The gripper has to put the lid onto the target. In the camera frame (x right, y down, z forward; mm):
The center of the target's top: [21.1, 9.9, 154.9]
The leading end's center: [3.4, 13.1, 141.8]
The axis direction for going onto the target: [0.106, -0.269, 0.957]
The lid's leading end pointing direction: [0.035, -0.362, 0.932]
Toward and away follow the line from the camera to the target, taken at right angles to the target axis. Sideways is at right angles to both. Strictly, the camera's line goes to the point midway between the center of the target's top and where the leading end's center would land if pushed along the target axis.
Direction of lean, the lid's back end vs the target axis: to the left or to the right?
right
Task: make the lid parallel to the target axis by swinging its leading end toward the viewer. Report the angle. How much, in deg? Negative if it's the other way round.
-5.3
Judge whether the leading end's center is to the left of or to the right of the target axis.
left
